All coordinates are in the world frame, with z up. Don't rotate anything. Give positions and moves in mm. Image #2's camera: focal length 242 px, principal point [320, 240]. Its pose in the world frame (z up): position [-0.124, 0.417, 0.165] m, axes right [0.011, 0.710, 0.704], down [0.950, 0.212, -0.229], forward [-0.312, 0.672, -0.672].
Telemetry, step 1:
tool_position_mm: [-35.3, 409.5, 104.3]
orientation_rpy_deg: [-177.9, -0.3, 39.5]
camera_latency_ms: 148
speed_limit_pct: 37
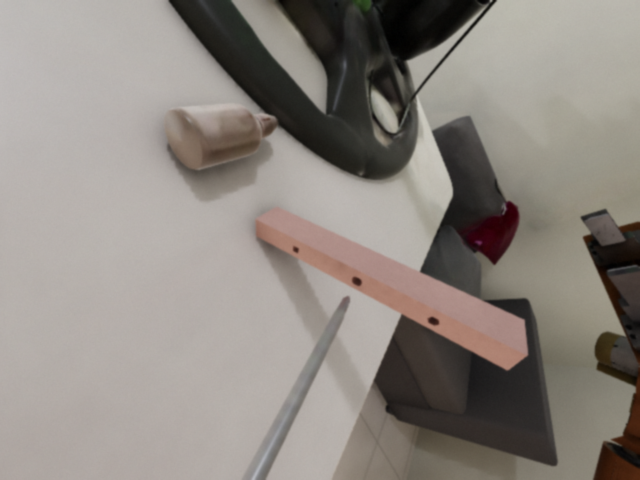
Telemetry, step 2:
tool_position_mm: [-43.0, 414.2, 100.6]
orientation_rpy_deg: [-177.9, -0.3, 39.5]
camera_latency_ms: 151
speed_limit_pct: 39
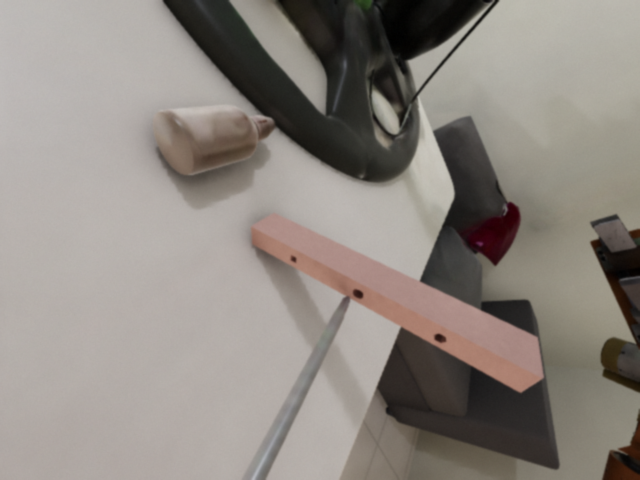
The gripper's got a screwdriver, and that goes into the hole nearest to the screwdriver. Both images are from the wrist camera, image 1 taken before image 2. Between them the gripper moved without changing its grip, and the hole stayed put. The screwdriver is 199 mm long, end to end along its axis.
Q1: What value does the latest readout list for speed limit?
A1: 39%

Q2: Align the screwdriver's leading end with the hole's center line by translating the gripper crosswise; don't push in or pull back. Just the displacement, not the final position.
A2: [-0.3, -0.2, 6.0]

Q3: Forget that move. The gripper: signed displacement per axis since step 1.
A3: [-7.7, 4.7, -3.7]
